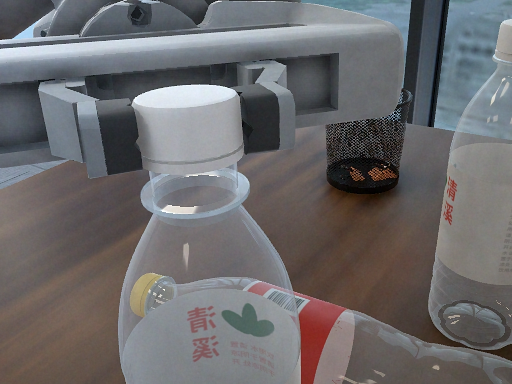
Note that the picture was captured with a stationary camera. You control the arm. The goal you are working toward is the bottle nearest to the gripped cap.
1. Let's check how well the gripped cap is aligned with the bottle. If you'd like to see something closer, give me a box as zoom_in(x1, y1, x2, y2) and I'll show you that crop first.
zoom_in(50, 20, 270, 240)
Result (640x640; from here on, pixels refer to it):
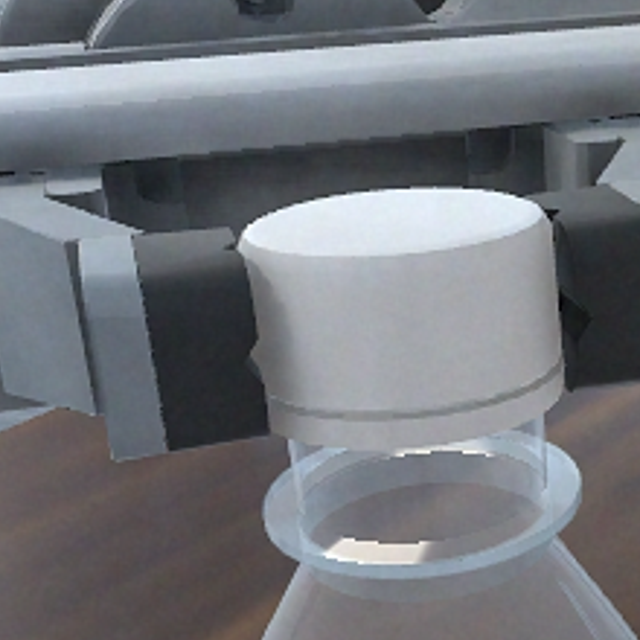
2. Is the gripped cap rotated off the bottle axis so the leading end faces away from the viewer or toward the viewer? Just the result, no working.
toward
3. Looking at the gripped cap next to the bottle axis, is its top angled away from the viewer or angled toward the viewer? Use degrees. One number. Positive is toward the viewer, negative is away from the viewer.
-4
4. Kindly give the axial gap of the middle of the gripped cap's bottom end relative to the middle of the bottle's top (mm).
10 mm
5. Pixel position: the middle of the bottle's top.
[422, 482]
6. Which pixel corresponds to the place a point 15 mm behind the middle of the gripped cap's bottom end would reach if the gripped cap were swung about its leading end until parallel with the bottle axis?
[396, 254]
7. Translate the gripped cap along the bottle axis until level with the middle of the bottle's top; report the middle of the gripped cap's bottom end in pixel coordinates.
[421, 482]
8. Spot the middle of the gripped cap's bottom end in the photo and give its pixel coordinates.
[411, 395]
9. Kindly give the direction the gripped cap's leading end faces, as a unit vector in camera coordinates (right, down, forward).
[0.04, 0.92, 0.39]
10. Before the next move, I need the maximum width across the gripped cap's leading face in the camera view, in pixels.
309 px
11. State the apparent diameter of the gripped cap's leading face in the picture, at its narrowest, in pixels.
97 px
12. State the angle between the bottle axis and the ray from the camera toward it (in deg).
64°
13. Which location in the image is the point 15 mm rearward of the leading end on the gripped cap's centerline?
[397, 250]
